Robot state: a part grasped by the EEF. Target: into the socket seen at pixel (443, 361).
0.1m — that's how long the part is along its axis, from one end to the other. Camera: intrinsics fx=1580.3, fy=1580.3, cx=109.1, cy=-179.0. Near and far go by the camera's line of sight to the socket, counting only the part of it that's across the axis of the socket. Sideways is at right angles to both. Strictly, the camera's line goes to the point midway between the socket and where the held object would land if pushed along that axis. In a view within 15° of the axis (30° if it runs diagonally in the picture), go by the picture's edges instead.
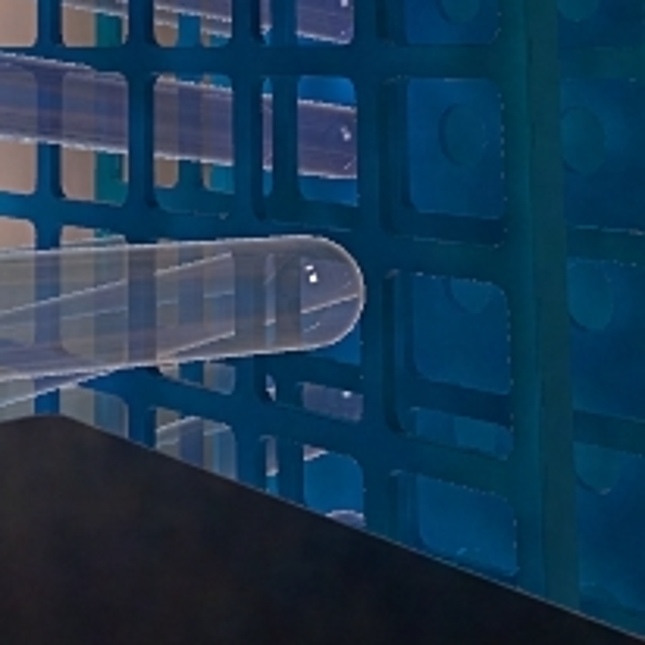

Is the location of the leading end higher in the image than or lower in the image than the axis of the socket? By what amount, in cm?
Higher, 0.9 cm

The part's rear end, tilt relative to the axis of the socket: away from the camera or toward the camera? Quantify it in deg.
Away, 8°

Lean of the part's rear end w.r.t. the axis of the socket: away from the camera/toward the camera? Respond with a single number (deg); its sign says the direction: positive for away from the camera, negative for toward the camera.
8

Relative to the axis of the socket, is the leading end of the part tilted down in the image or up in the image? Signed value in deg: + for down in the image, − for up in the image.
3

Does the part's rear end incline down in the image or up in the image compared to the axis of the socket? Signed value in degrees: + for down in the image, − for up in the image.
-3

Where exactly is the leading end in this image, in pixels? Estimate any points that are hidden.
[351, 287]

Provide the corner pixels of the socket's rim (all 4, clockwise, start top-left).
[380, 268], [506, 286], [512, 464], [383, 432]

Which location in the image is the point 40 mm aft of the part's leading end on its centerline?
[36, 313]

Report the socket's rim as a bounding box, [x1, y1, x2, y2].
[380, 268, 512, 464]

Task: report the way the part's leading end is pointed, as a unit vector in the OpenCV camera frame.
[0.85, 0.09, 0.51]

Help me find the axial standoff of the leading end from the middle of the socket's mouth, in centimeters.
1.3 cm

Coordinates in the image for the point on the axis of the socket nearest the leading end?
[368, 376]

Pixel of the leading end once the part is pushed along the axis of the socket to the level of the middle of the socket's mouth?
[426, 277]
